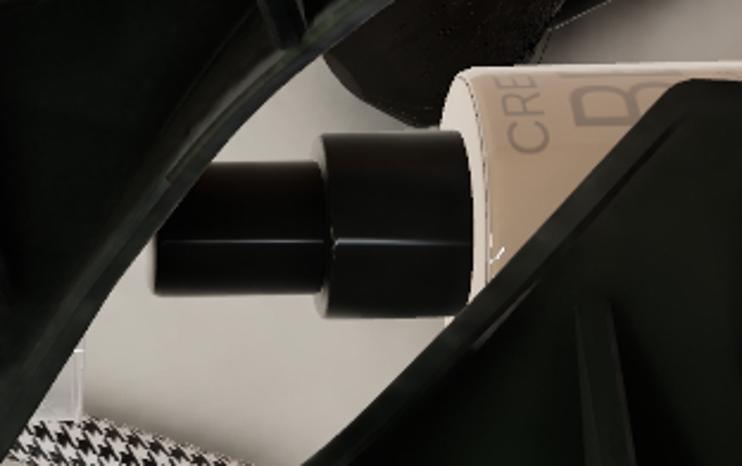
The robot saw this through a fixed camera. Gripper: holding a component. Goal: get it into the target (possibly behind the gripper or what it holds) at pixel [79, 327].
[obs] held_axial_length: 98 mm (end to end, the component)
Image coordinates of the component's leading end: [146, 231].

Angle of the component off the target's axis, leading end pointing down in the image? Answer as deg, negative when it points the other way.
2.0
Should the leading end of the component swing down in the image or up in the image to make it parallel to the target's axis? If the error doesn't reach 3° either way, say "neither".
neither
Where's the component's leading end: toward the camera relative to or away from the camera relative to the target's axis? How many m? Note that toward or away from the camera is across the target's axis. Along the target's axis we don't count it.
Hard to tell from this view: somewhere between 0.0050 m toward and 0.0160 m away. I'd look again from closer, or from another side.
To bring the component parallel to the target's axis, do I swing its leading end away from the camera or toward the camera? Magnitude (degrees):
Away, 0.6°
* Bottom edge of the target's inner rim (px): [78, 419]
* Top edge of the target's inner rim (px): [80, 234]
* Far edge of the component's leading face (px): [141, 231]
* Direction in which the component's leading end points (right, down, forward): [-1.00, 0.03, -0.05]
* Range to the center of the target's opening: 43.4 cm
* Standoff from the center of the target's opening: 0.0086 m
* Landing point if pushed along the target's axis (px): [75, 230]
